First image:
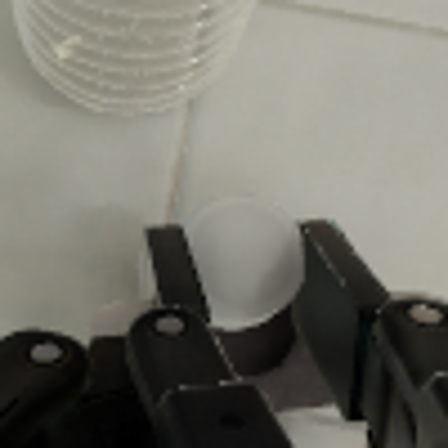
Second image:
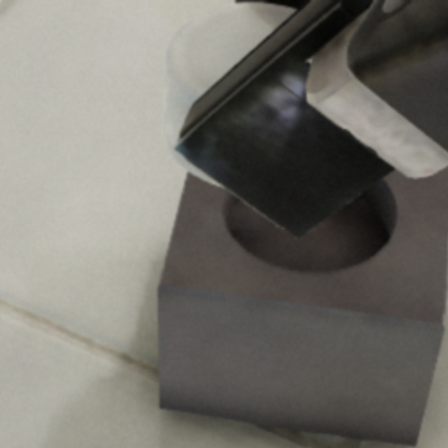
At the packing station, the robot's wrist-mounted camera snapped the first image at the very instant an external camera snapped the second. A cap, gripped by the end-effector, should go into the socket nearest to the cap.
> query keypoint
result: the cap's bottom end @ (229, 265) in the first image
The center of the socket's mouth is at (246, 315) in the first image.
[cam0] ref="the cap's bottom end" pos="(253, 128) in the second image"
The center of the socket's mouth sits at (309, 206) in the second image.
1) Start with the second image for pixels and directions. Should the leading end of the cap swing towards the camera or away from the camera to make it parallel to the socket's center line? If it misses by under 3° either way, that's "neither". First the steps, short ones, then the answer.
If it were straight, the cap would be seen about 48° from end-on
It's seen about 49° from end-on
Its rear end leans 49 - 48 = 1° away from the camera, so its leading end points towards the camera
Final answer: neither
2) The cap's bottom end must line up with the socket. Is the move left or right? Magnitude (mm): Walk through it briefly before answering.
Leading end at (253, 128), socket at (309, 206)
Gap along the axis ≈ 19.9 mm
Pushed straight in, it lands at (247, 227)
Its miss has a component of 59.7 px left
Scale that way ≈ 6.56 px/mm
Offset = 59.7 / 6.56 = 9.1 mm
Final answer: right, 9.1 mm
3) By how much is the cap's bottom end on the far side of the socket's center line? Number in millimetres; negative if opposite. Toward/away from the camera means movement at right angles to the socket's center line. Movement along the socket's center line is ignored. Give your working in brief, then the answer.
The second image: leading end at (253, 128), socket at (309, 206)
The first image: leading end at (229, 265), socket at (246, 315)
Let g be the gap along the axis, d the offset away from the second image's camera, and s the offset to the right in the second image
s ≈ -9.1 mm
In the second image it looks 10.0 mm out along the axis: 0.7 g + 0.71 d + 0.02 s = 10.0
In the first image it looks 2.3 mm out along the axis: 0.22 g + 0.92 d - 0.31 s = 2.3
Solving: g = 20.0 mm, d = -5.3 mm
Final answer: -5.3
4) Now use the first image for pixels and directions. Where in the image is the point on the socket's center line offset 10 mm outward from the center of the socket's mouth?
(255, 310)
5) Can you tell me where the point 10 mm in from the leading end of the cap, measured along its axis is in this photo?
(239, 257)
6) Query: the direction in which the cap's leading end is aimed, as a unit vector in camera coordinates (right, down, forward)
[-0.03, 0.20, 0.98]
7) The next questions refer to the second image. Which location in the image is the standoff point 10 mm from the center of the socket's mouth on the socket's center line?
(314, 159)
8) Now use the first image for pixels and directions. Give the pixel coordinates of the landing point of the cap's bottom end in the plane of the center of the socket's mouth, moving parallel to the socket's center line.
(214, 281)
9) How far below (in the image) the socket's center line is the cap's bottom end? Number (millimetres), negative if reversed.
-7.8
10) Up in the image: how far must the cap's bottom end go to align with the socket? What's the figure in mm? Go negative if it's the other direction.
-7.8
